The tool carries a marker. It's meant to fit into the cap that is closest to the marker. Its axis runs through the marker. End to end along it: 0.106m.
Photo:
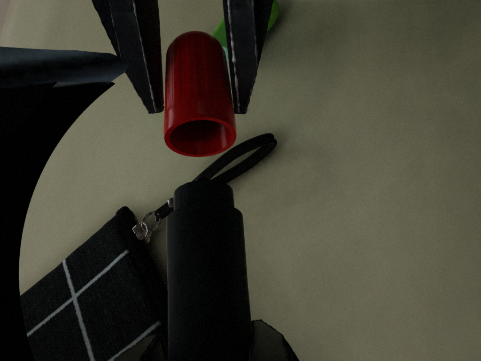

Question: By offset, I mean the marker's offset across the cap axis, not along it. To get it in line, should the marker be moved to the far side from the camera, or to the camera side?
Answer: To the camera side, 2 mm.
